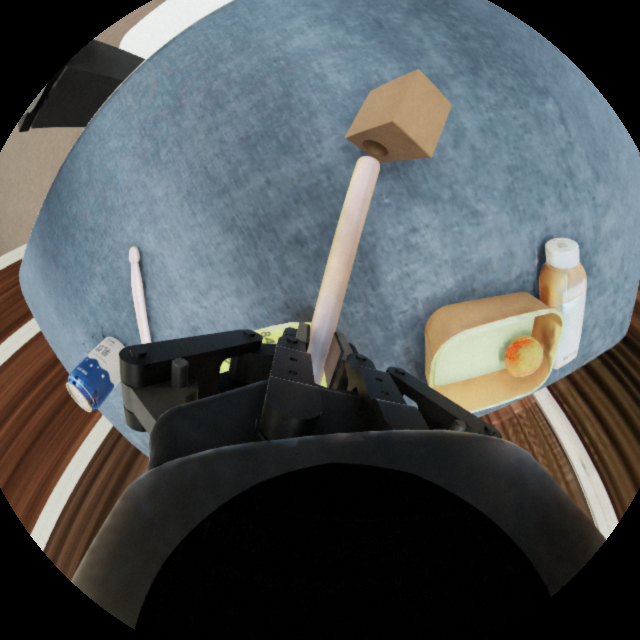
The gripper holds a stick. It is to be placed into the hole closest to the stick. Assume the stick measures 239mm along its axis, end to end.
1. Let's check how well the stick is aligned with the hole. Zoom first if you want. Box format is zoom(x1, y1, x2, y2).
zoom(270, 140, 410, 280)
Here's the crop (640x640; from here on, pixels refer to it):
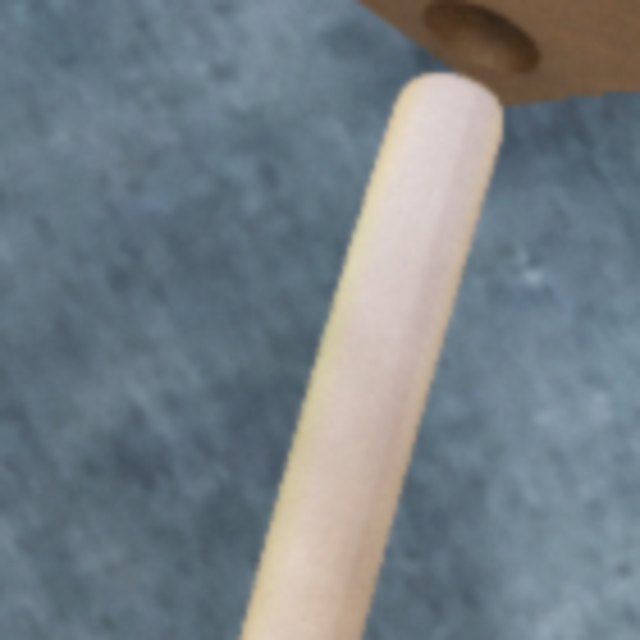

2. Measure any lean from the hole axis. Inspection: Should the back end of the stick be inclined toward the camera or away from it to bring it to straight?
The back end should be inclined 6° away from the camera.

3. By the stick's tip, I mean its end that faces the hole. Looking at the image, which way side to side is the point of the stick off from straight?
Left

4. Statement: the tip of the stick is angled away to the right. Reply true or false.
false

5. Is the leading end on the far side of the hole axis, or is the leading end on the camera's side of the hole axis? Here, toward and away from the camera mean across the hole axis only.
Far side
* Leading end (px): [456, 91]
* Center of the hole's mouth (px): [481, 37]
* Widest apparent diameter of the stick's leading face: 94 px
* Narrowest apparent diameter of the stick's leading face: 44 px
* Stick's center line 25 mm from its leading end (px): [415, 240]
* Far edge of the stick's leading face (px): [448, 110]
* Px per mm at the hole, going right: 7.3
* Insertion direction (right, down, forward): [0.40, -0.88, -0.23]
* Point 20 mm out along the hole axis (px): [427, 149]
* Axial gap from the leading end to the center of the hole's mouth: 0.0082 m
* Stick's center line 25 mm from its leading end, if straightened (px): [387, 237]
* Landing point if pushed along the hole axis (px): [478, 46]
